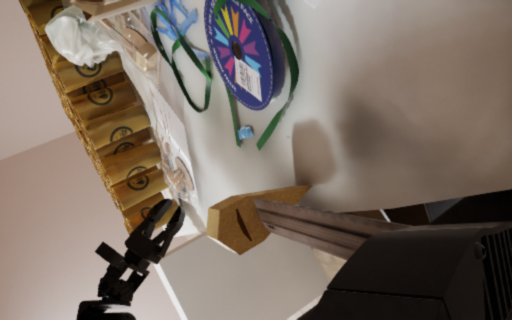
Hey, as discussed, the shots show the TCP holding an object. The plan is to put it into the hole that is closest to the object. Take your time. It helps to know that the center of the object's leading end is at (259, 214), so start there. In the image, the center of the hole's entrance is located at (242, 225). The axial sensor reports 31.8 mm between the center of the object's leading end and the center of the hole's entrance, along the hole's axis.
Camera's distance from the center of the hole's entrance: 36.9 cm
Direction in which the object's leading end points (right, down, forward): [-0.36, 0.03, 0.93]
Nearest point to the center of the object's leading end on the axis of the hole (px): (256, 229)
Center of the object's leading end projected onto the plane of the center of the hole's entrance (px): (245, 212)
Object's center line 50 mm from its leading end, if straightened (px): (286, 219)
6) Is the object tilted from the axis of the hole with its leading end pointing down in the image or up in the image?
Up
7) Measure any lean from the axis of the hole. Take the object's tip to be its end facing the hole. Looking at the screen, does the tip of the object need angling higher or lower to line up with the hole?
Lower
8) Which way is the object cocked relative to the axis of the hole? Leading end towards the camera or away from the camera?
Away
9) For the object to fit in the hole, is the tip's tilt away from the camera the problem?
Yes
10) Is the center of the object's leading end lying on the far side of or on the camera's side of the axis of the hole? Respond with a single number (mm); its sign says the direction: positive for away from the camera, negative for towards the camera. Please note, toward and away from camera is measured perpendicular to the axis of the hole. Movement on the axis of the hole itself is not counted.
0.2
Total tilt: 3°
